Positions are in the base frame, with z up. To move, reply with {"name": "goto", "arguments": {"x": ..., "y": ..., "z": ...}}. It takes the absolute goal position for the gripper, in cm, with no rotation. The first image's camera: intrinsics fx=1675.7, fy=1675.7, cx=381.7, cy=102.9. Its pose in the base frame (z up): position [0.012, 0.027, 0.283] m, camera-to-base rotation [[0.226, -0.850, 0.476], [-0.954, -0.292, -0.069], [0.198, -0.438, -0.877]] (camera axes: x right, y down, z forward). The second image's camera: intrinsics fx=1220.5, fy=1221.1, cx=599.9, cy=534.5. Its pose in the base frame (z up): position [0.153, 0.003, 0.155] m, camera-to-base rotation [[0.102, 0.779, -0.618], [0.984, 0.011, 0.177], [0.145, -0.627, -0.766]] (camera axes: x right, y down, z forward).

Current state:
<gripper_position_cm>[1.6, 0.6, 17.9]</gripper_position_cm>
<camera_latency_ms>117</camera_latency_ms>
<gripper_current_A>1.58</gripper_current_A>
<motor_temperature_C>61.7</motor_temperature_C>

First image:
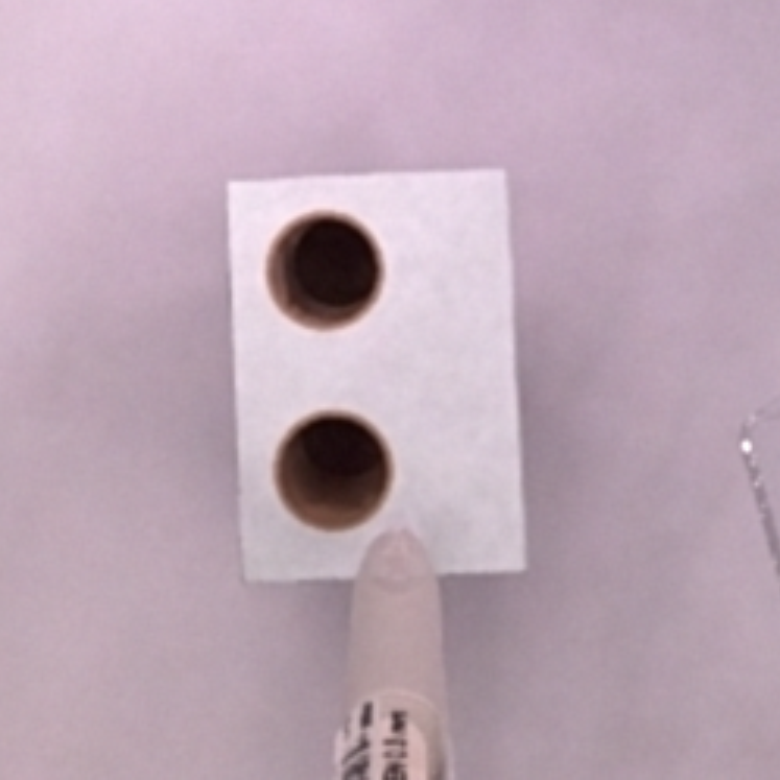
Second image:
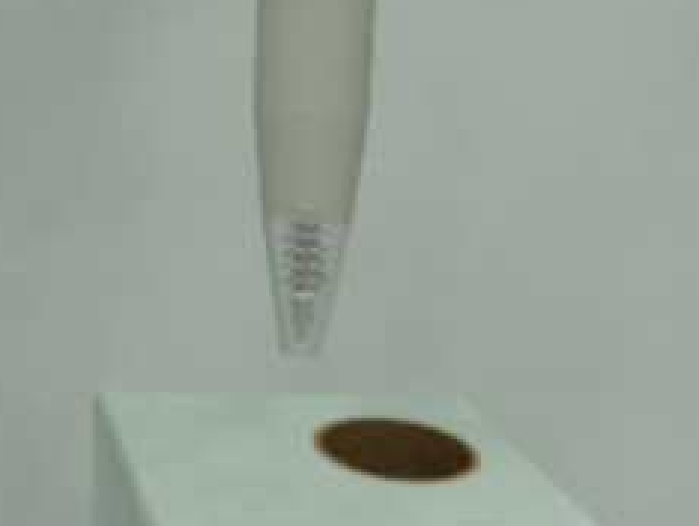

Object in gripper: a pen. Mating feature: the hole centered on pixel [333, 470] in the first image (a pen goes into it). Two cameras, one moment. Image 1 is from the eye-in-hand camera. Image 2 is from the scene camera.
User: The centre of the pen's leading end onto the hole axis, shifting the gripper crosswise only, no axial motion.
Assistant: {"name": "goto", "arguments": {"x": 1.9, "y": 1.6, "z": 17.9}}
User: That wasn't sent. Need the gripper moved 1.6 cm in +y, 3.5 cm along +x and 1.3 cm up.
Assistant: {"name": "goto", "arguments": {"x": 5.1, "y": 2.2, "z": 19.2}}
